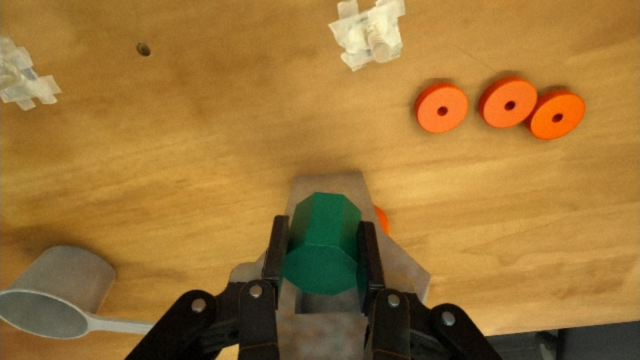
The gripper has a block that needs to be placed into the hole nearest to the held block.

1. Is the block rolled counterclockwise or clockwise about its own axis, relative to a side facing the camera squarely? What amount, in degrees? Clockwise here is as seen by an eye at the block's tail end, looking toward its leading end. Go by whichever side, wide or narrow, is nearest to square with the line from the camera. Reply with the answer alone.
clockwise, 4 degrees
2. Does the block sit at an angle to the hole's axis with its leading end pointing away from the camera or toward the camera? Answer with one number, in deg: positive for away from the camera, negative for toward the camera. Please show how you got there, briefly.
If it were straight, the block would be seen about 39° from end-on
It's seen about 38° from end-on
Its tail end leans 39 - 38 = 1° toward the camera, so its leading end points away from the camera
Final answer: 1
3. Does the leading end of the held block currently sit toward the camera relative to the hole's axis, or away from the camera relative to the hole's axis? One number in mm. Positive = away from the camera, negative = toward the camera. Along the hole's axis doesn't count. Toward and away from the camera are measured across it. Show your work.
Leading end at (322, 264), hole at (330, 280)
Gap along the axis ≈ 13.6 mm
Pushed straight in, it lands at (324, 279)
Its miss has a component of 0.9 px away from the camera
Scale that way ≈ 1.43 px/mm
Offset = 0.9 / 1.43 = 0.6 mm
Final answer: 0.6
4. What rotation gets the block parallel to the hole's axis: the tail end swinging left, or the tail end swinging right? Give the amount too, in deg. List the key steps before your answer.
Leading end at (322, 264)
30 mm back along its center line: (324, 227)
If it were straight, that would be at (318, 227)
The difference has a component of 6.8 px right
At about 1.96 px/mm, that's 6.8 / 1.96 = 3.5 mm
Its tail end leans asin(3.5 / 30) = 7° that way, so its leading end points left
Final answer: left, 7 degrees
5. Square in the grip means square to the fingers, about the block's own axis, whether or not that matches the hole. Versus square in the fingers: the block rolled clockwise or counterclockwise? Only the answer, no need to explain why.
clockwise
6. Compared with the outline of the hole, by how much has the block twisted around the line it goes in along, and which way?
Clockwise, 6°.
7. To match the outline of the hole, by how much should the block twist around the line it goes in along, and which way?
Anticlockwise, 6°.
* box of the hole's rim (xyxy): [294, 251, 369, 314]
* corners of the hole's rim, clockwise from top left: (298, 254), (361, 251), (369, 310), (294, 314)
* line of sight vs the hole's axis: 36 degrees
